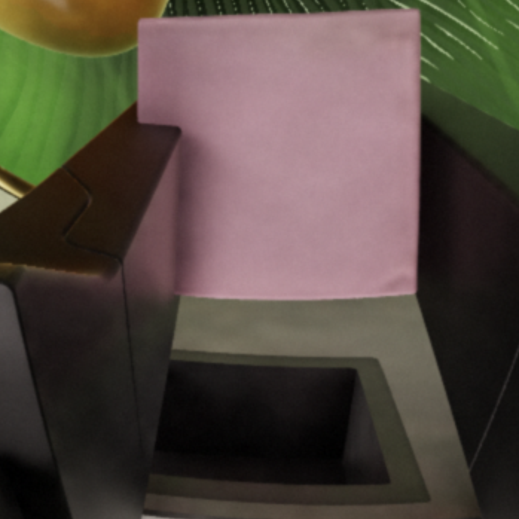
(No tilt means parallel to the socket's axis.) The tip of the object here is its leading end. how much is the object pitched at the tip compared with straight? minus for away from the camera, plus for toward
+2.1°
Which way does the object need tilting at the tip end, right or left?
Left
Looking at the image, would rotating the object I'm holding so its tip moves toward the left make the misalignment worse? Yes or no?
No
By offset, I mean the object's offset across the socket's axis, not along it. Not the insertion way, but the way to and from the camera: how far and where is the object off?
2 mm too far from the camera
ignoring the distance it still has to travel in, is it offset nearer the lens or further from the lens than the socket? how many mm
further from the lens, 2 mm
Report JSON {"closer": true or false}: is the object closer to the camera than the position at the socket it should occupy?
{"closer": false}
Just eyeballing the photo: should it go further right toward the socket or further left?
It should go further left.
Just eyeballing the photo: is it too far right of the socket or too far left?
It's too far right.
